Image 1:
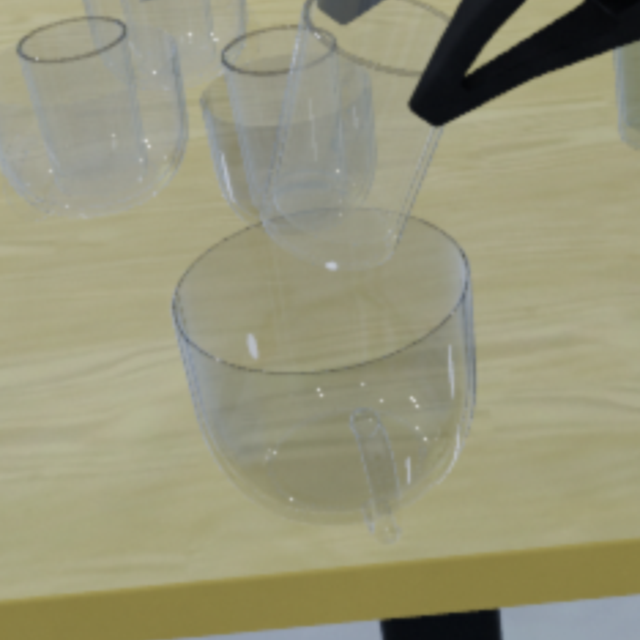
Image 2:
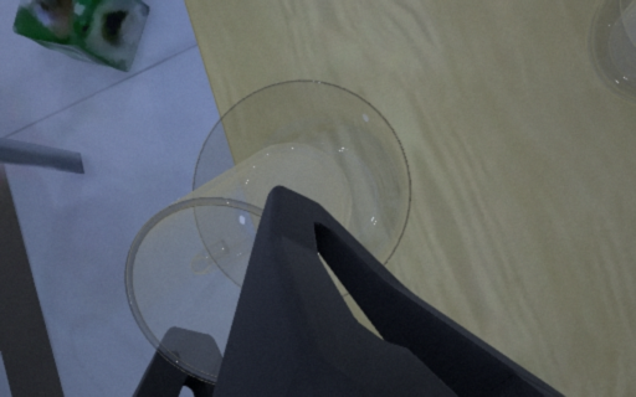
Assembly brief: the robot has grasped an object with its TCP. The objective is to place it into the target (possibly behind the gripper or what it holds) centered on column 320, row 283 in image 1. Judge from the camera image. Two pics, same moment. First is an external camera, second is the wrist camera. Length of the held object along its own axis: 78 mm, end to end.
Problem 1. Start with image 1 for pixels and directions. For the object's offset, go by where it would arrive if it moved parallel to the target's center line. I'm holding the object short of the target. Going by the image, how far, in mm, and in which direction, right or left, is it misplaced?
5.3 mm, right

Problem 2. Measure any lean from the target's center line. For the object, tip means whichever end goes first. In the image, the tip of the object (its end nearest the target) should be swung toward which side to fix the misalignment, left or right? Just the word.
right

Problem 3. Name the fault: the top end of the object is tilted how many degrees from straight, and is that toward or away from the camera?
7 degrees toward the camera

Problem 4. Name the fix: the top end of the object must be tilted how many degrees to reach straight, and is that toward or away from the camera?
7 degrees away from the camera

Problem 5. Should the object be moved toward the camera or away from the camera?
toward the camera

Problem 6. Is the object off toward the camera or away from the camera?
away from the camera

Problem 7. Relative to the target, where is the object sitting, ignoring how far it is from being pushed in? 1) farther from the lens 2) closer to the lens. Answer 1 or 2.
1
